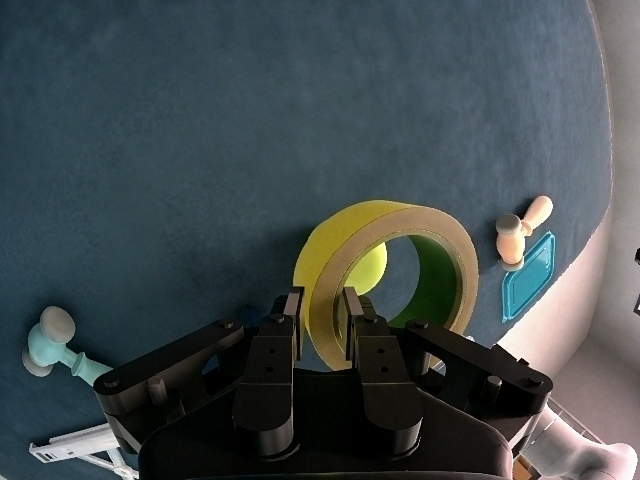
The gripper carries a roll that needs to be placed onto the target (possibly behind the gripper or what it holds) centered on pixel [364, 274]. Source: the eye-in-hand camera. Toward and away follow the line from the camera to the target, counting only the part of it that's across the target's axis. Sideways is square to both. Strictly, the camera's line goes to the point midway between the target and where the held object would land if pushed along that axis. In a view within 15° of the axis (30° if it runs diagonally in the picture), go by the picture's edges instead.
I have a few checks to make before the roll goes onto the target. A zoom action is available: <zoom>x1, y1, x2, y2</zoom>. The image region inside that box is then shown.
<zoom>230, 170, 480, 420</zoom>
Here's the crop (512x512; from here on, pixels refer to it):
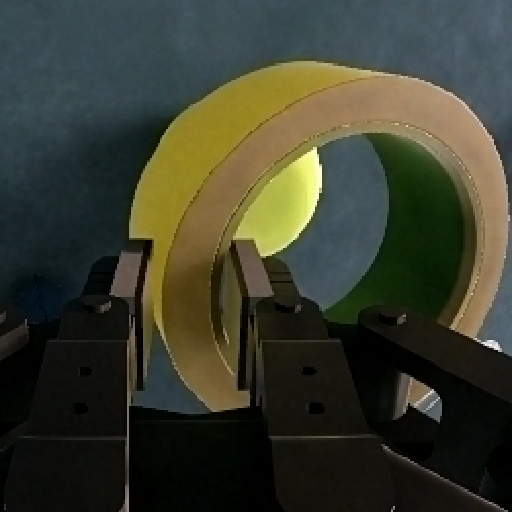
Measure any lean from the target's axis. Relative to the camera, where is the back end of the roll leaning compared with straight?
Toward the camera
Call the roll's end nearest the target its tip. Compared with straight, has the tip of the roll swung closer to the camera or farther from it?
farther
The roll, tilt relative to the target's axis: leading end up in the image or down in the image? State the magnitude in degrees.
Down, 2°
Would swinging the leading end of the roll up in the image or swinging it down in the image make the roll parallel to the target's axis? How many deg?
Up, 2°
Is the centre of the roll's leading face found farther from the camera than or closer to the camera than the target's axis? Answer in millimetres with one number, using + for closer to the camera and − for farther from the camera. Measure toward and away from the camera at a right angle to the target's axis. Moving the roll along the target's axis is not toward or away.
2.8
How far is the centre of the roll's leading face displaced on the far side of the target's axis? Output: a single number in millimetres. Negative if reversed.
-2.8
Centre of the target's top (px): (274, 213)
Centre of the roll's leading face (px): (289, 220)
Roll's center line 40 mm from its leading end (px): (345, 264)
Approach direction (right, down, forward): [-0.34, -0.34, 0.88]
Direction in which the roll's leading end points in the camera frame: [-0.23, -0.18, 0.96]
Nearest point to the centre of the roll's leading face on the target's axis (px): (290, 228)
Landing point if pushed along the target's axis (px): (273, 205)
